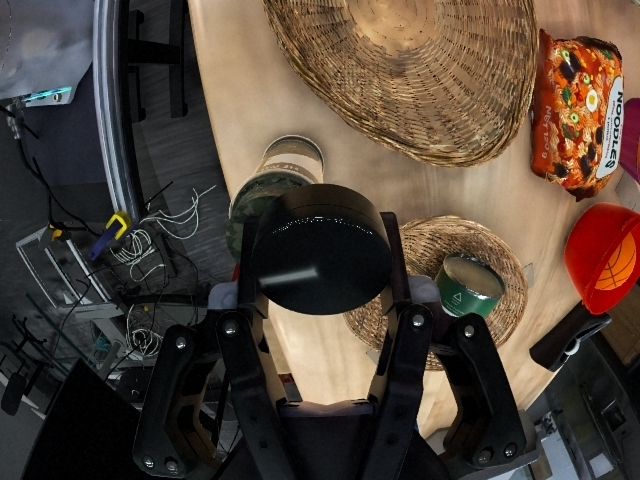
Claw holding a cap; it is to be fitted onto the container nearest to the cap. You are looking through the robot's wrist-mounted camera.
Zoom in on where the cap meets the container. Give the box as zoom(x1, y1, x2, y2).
zoom(180, 30, 540, 390)
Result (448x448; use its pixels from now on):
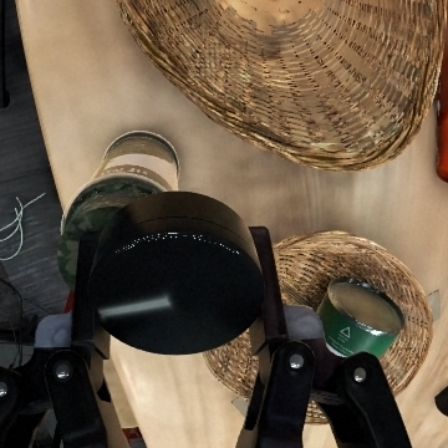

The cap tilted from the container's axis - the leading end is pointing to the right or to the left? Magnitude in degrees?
left, 0.7 degrees

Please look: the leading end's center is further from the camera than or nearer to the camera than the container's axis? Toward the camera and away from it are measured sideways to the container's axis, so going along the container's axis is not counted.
nearer

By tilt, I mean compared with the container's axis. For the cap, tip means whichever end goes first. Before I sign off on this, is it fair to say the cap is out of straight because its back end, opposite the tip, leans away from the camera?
Yes

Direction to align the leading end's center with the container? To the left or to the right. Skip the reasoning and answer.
left

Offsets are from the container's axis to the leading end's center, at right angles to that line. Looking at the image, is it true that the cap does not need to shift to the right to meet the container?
Yes

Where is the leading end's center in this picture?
(175, 260)

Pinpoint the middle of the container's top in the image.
(116, 263)

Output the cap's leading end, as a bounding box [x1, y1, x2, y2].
[97, 190, 254, 312]

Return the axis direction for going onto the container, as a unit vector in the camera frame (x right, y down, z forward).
[-0.01, -0.51, 0.86]

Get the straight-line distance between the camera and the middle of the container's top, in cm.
11.9 cm

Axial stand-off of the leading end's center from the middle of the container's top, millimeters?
5.5 mm

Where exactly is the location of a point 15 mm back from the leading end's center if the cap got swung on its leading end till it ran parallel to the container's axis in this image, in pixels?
(177, 287)

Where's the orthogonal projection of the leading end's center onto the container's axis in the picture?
(113, 272)

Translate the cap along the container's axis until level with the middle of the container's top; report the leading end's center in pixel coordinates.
(175, 251)
